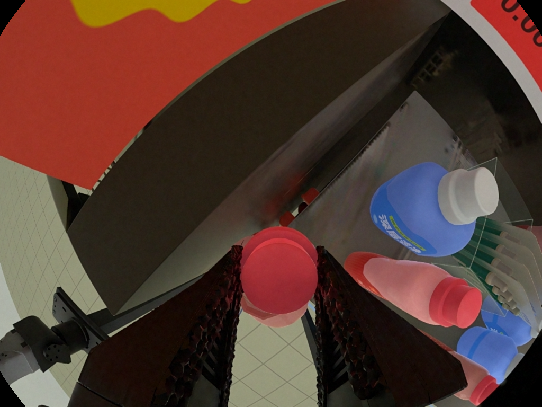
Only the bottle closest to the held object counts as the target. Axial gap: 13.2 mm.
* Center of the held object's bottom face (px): (279, 264)
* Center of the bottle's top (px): (263, 294)
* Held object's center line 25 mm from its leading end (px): (279, 279)
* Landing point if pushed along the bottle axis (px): (278, 260)
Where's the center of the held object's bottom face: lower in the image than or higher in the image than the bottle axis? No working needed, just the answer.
Higher
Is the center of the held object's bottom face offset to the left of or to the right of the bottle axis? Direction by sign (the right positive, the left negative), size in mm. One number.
8.2
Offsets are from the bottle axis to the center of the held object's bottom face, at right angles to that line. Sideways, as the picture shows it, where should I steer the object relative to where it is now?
Further left
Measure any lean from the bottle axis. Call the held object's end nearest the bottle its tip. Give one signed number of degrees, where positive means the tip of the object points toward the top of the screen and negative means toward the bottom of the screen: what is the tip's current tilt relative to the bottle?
5
